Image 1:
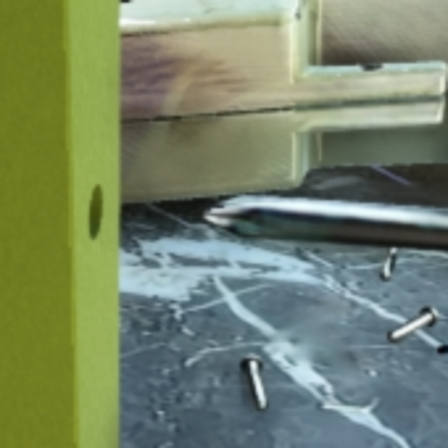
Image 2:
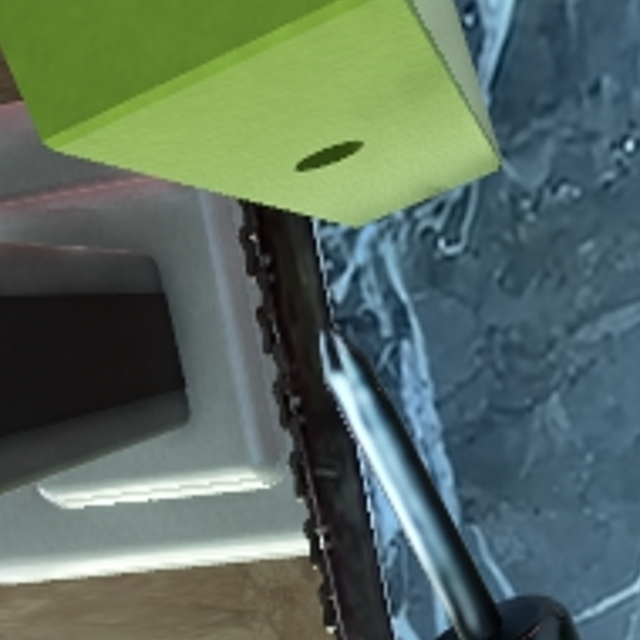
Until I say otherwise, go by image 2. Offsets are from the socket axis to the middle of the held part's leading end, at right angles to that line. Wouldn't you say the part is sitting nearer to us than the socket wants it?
Yes
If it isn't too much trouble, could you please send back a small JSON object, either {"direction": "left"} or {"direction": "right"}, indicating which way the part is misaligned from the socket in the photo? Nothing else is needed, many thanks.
{"direction": "left"}
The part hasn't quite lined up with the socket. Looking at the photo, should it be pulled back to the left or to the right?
It should be pulled back to the right.
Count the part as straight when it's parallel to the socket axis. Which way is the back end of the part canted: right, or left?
It's canted right.
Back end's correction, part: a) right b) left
b
